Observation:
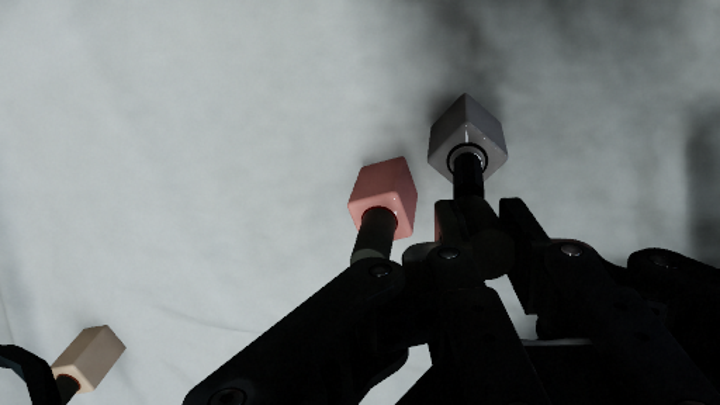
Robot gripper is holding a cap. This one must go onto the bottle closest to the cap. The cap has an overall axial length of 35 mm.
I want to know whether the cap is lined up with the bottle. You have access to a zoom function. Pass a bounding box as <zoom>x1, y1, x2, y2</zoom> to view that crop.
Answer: <zoom>400, 160, 550, 310</zoom>
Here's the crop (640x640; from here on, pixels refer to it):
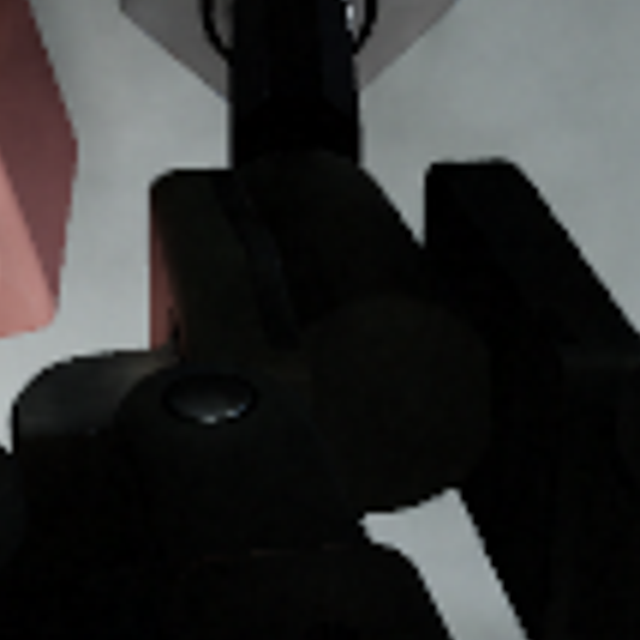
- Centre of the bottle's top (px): [295, 154]
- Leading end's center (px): [297, 242]
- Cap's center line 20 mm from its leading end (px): [342, 329]
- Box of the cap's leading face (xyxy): [198, 147, 396, 334]
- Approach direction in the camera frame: [0.16, -0.49, 0.86]
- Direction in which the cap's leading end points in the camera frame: [0.04, -0.30, 0.95]
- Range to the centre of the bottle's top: 20.1 cm
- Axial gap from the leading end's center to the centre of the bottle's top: 15.6 mm
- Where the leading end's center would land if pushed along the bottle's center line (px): [293, 154]
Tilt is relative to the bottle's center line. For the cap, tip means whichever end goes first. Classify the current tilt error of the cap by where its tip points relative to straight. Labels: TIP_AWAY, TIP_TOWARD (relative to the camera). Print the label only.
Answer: TIP_AWAY
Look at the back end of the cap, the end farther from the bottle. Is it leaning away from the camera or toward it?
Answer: Toward it
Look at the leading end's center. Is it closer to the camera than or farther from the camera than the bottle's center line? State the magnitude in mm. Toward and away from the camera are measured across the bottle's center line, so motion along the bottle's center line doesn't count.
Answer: 0.1 mm closer
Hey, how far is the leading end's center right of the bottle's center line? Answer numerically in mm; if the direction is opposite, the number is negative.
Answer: -0.2
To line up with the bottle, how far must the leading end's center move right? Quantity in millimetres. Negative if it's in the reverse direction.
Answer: 0.2
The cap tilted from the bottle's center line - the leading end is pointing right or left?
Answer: Left
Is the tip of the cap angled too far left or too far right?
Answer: Too far left
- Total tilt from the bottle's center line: 14°
